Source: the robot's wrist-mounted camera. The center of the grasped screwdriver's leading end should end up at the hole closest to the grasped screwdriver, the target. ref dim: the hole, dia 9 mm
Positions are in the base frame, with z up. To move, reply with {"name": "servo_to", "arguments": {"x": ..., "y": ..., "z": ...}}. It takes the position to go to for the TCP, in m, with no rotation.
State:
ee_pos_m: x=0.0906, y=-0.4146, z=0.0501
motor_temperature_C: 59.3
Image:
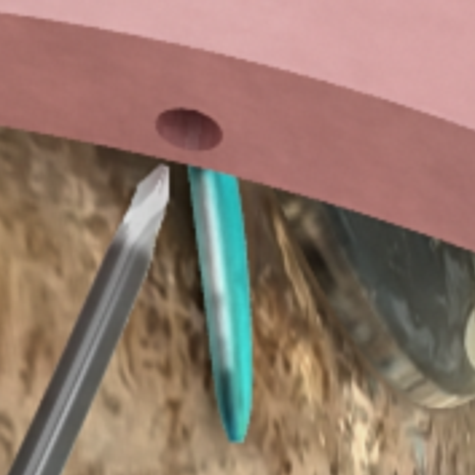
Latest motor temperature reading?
59.3 C
